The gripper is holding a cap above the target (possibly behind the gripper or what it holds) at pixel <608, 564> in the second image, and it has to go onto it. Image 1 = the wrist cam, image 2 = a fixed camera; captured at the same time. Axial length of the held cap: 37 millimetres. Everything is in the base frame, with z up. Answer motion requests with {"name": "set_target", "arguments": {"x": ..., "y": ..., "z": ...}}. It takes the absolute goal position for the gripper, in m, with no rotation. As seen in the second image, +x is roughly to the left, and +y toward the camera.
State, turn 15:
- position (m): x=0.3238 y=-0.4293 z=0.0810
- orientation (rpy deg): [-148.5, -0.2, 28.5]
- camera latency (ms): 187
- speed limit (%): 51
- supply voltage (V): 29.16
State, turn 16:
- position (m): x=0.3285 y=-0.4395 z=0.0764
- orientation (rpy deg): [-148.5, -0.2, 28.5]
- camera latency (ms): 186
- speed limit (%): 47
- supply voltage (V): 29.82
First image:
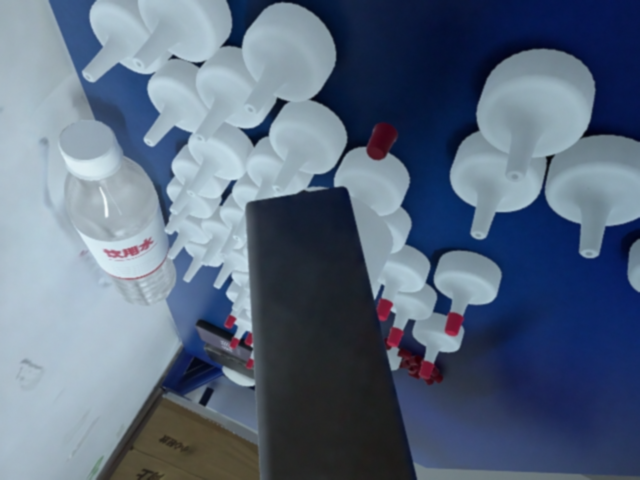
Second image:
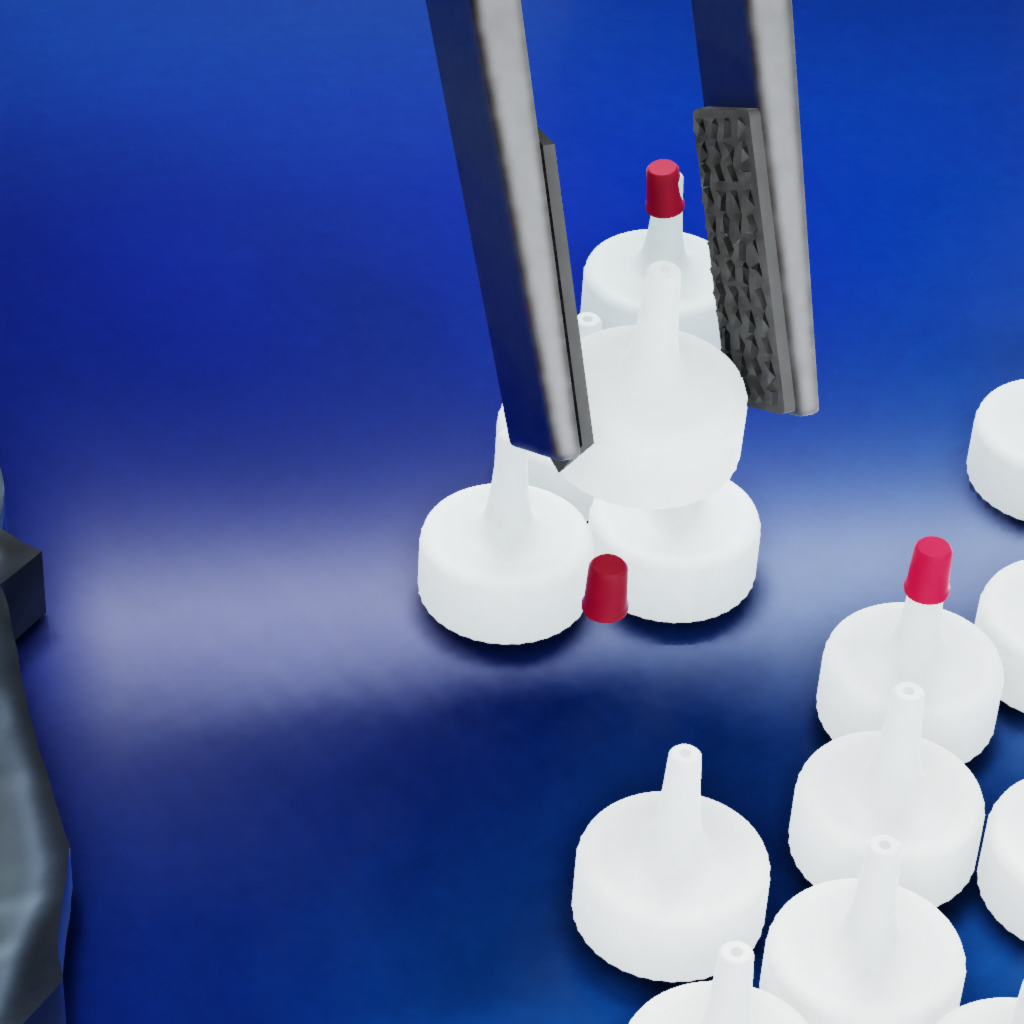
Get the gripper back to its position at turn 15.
{"name": "set_target", "arguments": {"x": 0.3238, "y": -0.4293, "z": 0.0810}}

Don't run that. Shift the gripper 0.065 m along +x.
{"name": "set_target", "arguments": {"x": 0.3935, "y": -0.4395, "z": 0.0764}}

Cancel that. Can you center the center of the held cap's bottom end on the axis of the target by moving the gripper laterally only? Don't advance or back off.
{"name": "set_target", "arguments": {"x": 0.3324, "y": -0.4386, "z": 0.0764}}
